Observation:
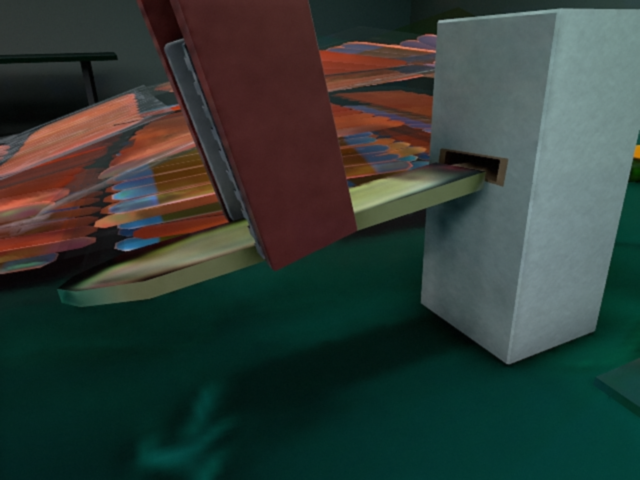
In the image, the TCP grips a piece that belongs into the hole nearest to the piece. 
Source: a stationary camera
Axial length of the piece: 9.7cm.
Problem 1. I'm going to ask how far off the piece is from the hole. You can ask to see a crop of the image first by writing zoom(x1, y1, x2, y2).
zoom(270, 50, 530, 310)
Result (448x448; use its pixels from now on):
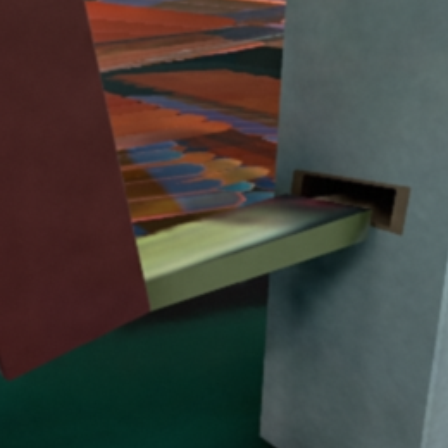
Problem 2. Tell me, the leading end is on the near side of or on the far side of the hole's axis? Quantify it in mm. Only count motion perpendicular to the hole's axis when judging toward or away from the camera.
far side, 2.3 mm
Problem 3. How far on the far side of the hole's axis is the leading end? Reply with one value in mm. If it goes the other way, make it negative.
2.3
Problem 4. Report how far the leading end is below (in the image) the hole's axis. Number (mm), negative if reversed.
2.0
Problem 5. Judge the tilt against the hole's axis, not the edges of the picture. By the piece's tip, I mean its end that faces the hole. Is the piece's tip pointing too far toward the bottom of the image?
No
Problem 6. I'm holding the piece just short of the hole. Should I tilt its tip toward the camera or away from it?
Away from the camera.
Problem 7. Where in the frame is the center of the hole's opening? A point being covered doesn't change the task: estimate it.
[344, 195]
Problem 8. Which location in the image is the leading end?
[327, 211]
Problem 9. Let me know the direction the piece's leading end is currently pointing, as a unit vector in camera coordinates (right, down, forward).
[0.89, -0.29, 0.35]
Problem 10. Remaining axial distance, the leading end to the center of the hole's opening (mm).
1.5 mm
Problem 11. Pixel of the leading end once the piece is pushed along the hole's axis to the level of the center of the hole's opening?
[335, 210]
